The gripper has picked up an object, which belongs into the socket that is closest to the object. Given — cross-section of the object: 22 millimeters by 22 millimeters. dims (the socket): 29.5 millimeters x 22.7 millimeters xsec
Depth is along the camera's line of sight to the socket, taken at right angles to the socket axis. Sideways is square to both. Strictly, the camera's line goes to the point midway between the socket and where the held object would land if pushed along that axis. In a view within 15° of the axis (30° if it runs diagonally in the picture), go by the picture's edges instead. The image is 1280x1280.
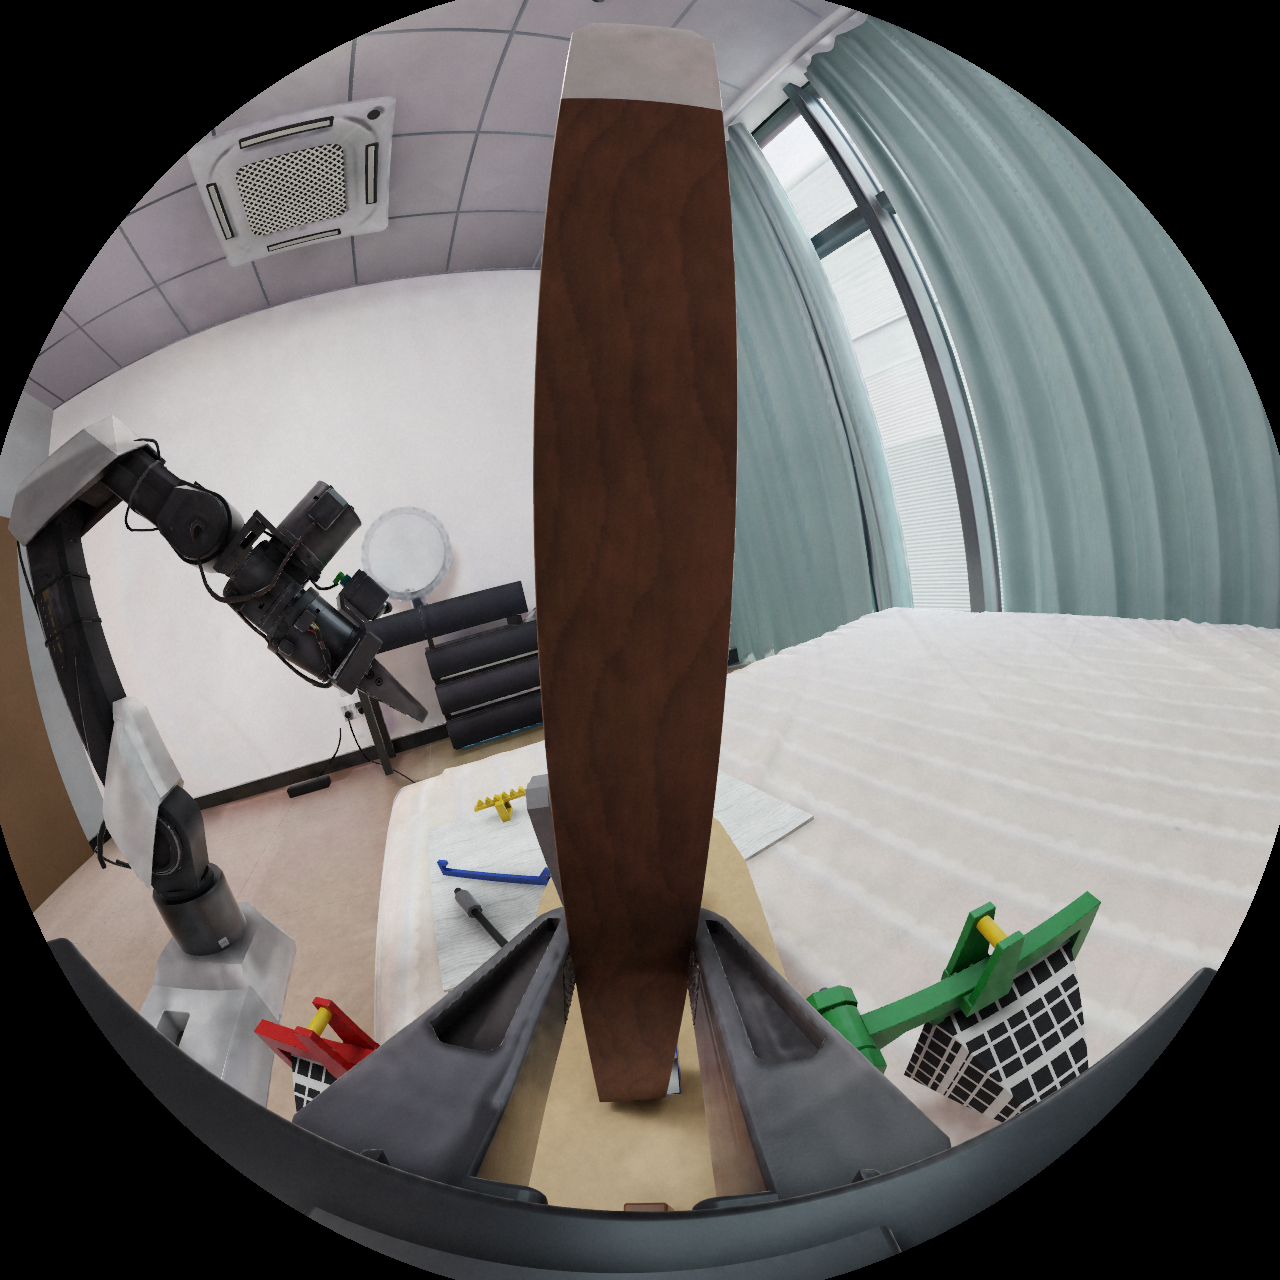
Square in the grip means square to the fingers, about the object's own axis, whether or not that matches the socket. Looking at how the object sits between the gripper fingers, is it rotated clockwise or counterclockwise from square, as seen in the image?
Counterclockwise

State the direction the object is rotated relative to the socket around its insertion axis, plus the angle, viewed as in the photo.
counterclockwise, 5°

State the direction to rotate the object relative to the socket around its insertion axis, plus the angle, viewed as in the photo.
clockwise, 5°

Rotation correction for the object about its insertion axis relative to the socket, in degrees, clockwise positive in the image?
+5

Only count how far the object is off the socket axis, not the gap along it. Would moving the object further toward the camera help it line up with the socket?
No

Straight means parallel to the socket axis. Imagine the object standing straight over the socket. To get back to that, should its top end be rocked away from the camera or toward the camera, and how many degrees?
Away from the camera, 12 degrees.

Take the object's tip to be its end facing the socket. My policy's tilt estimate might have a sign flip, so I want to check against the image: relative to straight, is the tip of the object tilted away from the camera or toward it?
The tip is tilted away from the camera.

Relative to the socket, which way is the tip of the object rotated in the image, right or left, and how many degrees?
Left, 9 degrees

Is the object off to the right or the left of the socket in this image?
The left
